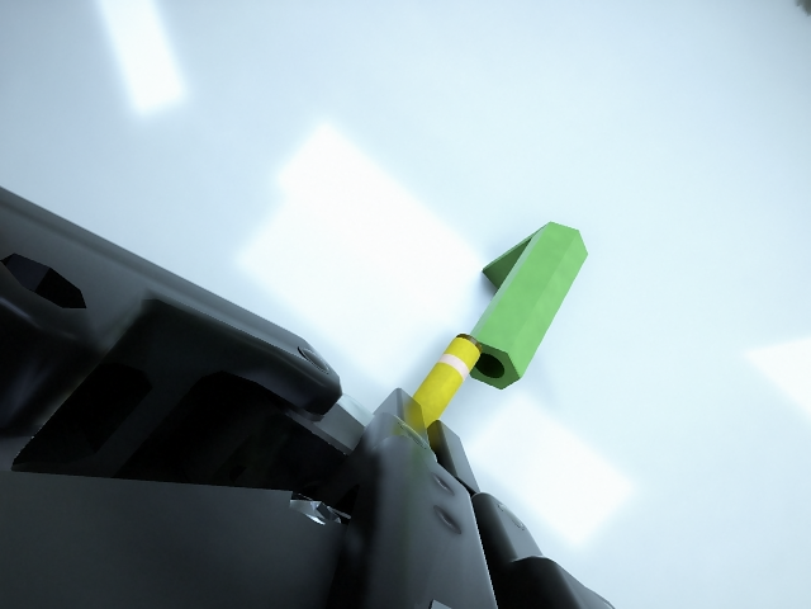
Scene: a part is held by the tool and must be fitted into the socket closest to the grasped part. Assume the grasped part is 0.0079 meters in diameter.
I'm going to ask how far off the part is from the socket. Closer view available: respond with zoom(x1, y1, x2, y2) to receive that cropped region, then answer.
zoom(390, 280, 570, 460)
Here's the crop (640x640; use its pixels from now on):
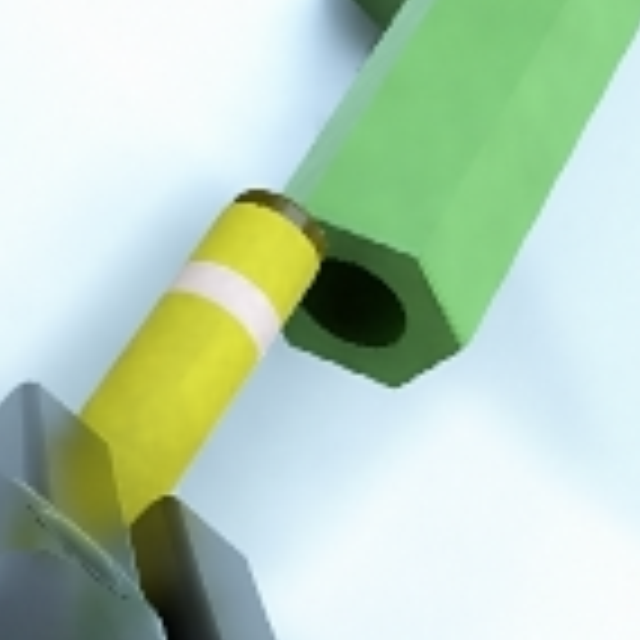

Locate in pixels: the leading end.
(281, 224)

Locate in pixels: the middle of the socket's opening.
(349, 303)

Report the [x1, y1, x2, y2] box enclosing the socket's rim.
[294, 258, 406, 347]

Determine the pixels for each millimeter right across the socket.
14.0

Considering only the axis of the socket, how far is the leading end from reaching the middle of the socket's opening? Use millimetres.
2.4 mm

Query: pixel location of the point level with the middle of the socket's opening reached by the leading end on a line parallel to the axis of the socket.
(296, 201)

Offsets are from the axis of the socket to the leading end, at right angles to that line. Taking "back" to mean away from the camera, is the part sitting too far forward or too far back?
too far forward

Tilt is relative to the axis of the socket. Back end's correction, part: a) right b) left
a

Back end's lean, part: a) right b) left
b

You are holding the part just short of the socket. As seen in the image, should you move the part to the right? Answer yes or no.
Yes

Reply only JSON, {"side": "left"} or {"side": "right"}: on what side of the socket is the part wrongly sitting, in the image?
{"side": "left"}

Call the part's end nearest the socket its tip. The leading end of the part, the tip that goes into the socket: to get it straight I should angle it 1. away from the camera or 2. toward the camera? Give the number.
1

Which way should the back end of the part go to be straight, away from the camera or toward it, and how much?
Toward the camera, 5 degrees.
